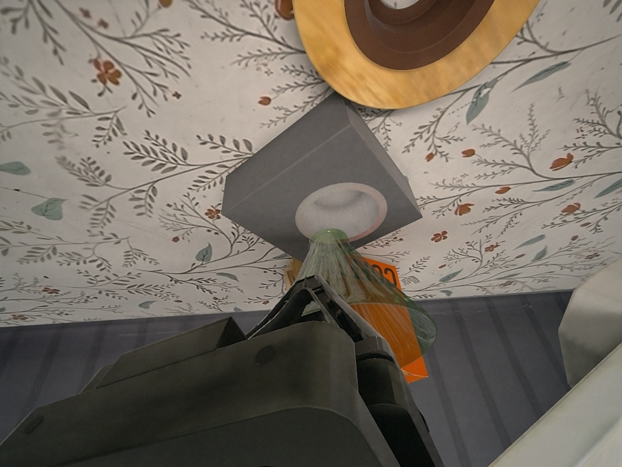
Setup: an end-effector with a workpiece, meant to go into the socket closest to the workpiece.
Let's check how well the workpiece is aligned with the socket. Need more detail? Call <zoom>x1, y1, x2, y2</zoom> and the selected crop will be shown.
<zoom>210, 140, 420, 350</zoom>
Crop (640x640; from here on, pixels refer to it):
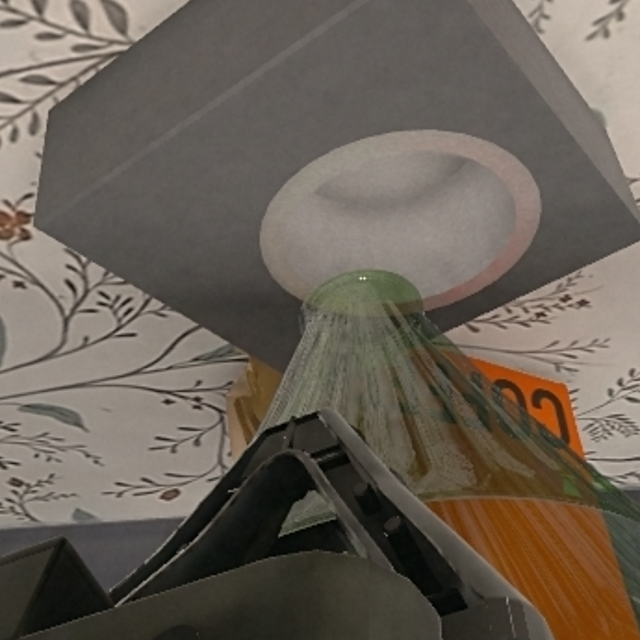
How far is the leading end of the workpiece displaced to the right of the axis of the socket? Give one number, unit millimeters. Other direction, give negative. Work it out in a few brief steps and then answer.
Leading end at (360, 312), socket at (400, 234)
Gap along the axis ≈ 3.3 mm
Pushed straight in, it lands at (359, 301)
Its miss has a component of 51.1 px to the left
Scale that way ≈ 4.33 px/mm
Offset = 51.1 / 4.33 = 11.8 mm
Answer: -11.8
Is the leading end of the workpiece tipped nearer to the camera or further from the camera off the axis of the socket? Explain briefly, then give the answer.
If it were straight, the workpiece would be seen about 55° from end-on
It's seen about 47° from end-on
Its rear end leans 55 - 47 = 8° nearer to the camera, so its leading end points further from the camera
Answer: further
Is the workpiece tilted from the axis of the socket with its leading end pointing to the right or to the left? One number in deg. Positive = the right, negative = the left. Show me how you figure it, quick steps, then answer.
Leading end at (360, 312)
30 mm back along its center line: (378, 411)
If it were straight, that would be at (376, 422)
The difference has a component of 3.5 px to the right
At about 4.59 px/mm, that's 3.5 / 4.59 = 0.8 mm
Its rear end leans asin(0.8 / 30) = 2° that way, so its leading end points to the left
Answer: -2
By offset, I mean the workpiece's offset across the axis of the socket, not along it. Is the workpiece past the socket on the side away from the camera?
Yes
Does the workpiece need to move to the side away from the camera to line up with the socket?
No
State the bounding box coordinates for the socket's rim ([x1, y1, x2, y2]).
[285, 150, 515, 303]
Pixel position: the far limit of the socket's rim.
(408, 301)
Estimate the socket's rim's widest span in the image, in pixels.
234
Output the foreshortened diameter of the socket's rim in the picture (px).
149
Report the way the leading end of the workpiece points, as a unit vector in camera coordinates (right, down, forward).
[-0.08, -0.70, 0.71]
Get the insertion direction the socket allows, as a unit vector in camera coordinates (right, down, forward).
[-0.08, -0.79, 0.61]
